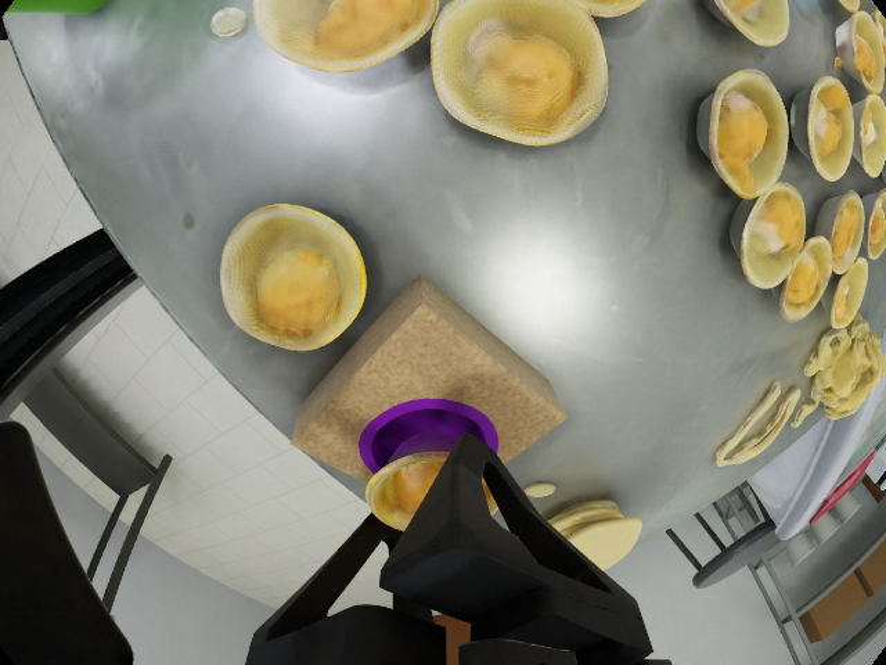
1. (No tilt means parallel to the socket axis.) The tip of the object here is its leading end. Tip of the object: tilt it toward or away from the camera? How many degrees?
Toward, 5°
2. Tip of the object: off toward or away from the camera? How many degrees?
Away, 5°
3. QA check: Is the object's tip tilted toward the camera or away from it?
The tip is tilted 5° away from the camera.
